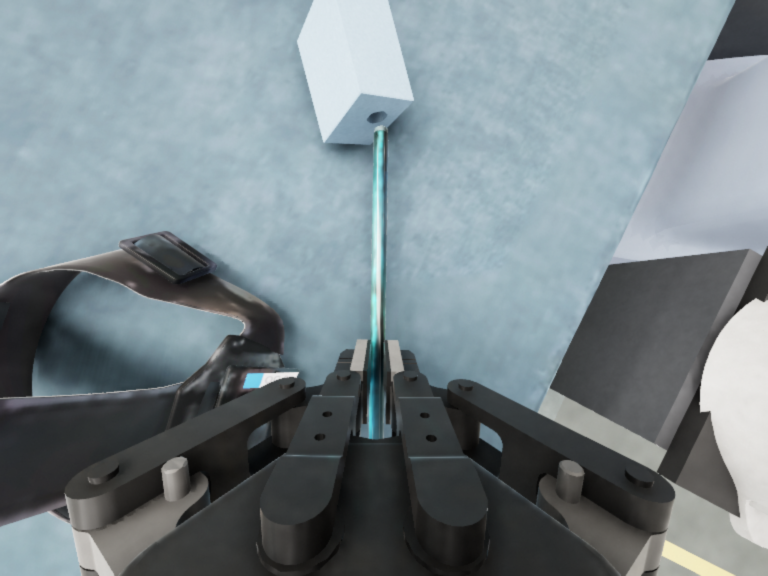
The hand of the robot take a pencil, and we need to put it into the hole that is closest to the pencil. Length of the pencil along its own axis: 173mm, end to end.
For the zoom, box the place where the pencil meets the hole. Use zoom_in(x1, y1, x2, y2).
zoom_in(310, 70, 440, 200)
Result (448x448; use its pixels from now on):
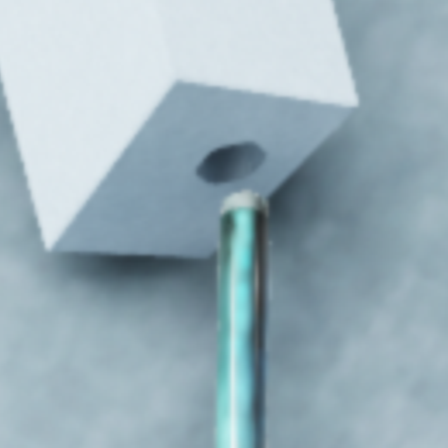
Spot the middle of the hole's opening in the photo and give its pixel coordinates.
(231, 163)
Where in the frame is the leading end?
(245, 200)
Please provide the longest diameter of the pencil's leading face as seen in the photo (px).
46 px
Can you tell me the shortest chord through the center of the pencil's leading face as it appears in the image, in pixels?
23 px
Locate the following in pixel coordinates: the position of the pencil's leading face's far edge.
(247, 211)
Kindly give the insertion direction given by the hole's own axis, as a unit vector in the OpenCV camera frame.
[-0.25, -0.97, 0.00]
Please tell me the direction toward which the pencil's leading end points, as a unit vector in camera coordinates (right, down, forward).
[0.02, -1.00, 0.01]
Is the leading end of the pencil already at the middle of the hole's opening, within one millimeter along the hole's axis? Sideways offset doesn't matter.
no
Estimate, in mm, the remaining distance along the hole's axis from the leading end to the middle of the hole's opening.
8 mm
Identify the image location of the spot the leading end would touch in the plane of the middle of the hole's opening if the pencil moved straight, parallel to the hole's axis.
(230, 143)
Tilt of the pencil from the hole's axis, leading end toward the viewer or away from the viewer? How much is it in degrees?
away, 2°
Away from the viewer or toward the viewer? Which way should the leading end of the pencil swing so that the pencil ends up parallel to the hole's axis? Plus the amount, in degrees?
toward, 2°
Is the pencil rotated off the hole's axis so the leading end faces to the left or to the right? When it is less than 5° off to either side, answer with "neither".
right
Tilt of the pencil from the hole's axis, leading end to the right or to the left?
right
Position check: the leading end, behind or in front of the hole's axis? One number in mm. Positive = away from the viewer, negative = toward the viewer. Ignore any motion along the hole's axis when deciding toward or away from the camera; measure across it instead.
-6
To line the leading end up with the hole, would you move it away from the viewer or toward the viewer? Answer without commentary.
away
